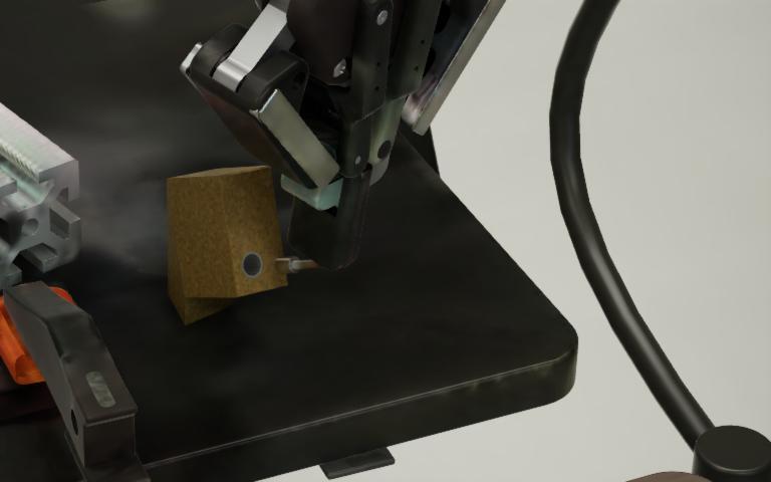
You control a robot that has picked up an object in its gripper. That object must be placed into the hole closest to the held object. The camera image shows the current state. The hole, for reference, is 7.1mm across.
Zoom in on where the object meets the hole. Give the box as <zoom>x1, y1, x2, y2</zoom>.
<zoom>230, 220, 340, 330</zoom>
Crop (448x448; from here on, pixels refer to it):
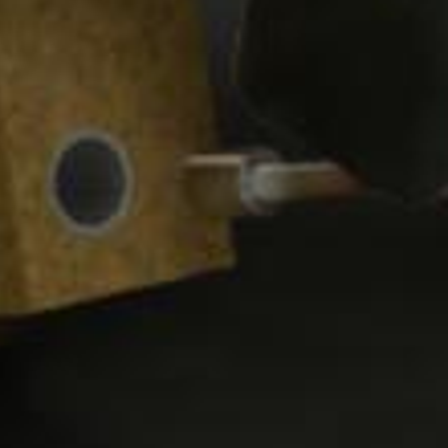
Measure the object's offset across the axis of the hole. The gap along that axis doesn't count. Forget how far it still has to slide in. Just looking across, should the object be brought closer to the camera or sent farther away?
closer
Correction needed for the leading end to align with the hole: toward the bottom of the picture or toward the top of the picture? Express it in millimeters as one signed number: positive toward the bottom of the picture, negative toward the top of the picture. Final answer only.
-0.3
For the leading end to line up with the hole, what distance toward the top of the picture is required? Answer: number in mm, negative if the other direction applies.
0.3
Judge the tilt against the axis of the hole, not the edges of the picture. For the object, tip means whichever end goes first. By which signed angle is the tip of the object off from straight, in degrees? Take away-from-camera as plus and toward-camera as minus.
-4°
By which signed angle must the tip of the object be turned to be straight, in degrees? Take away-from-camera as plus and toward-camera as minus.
+4°
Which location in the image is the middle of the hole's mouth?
[90, 182]
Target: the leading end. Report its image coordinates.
[204, 184]
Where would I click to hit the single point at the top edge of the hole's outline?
[89, 137]
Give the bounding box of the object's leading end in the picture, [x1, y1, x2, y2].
[178, 150, 229, 218]
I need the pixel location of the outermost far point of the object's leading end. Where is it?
[229, 184]
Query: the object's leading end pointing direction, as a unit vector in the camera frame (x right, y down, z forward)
[-0.70, 0.03, 0.72]
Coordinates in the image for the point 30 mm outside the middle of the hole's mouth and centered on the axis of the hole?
[322, 179]
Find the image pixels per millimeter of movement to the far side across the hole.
9.9
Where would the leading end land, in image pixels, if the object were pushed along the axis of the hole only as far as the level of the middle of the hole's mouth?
[198, 184]
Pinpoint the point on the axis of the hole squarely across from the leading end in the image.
[96, 181]
